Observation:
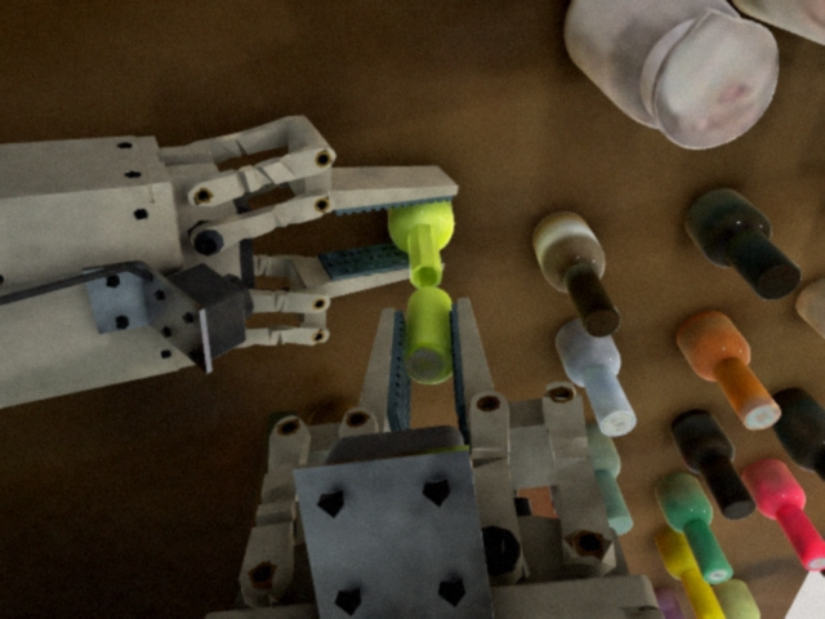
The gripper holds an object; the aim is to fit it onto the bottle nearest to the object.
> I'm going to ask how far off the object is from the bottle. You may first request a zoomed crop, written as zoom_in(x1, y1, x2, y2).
zoom_in(340, 210, 520, 390)
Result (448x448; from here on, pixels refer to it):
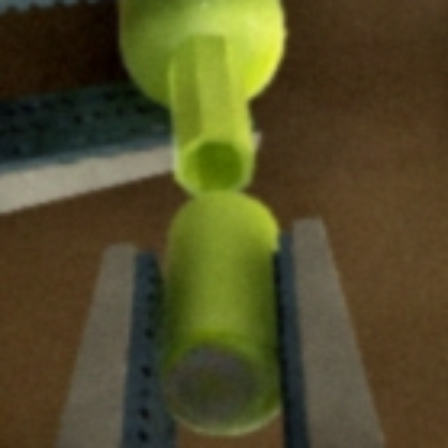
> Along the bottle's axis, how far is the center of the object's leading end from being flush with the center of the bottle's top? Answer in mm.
14.2 mm
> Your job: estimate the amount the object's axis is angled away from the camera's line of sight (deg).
32.1
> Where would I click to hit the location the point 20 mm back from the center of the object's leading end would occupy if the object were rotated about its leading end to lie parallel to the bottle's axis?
(232, 319)
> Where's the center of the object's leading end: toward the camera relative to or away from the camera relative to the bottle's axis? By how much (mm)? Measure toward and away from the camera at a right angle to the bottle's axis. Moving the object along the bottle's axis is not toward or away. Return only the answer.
3.4 mm away
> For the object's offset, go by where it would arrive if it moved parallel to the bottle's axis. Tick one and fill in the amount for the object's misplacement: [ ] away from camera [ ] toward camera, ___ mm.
Away from camera, 3.4 mm
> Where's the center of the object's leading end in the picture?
(223, 236)
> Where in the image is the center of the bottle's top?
(214, 167)
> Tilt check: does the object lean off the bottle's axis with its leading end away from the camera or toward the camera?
Away
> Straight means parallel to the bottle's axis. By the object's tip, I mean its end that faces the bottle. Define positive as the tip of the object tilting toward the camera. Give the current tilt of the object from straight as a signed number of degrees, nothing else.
-3.4
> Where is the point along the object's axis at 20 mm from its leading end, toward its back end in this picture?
(223, 313)
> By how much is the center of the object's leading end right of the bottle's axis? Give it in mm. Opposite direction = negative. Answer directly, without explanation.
0.2
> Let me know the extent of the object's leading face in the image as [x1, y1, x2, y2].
[168, 188, 279, 282]
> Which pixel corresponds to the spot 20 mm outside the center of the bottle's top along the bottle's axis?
(222, 241)
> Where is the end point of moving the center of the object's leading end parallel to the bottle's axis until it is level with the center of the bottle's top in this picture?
(218, 185)
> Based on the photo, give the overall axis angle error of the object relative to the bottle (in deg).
4.6
